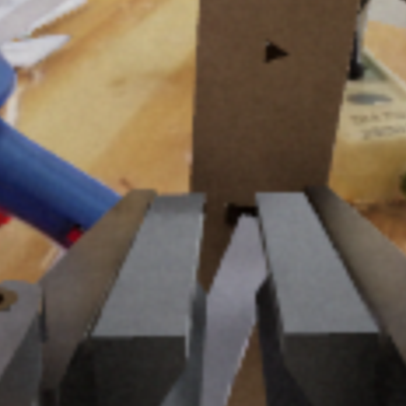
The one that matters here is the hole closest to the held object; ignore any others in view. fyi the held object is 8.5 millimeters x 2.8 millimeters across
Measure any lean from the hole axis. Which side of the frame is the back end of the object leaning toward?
Left

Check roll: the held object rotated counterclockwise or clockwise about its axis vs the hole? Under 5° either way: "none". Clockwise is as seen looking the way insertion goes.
none

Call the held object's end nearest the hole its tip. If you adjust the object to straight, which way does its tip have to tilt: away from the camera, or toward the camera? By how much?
Away from the camera, 10 degrees

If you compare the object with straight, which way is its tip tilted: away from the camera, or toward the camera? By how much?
Toward the camera, 10 degrees

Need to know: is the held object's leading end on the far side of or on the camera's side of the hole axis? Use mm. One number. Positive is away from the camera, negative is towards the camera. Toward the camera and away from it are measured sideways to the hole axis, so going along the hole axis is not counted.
0.2
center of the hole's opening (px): (254, 217)
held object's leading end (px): (264, 224)
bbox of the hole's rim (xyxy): [224, 203, 285, 231]
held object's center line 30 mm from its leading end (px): (211, 360)
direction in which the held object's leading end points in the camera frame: [0.29, -0.80, 0.52]
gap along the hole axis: 1.5 mm
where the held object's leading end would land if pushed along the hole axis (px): (264, 219)
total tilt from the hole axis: 15°
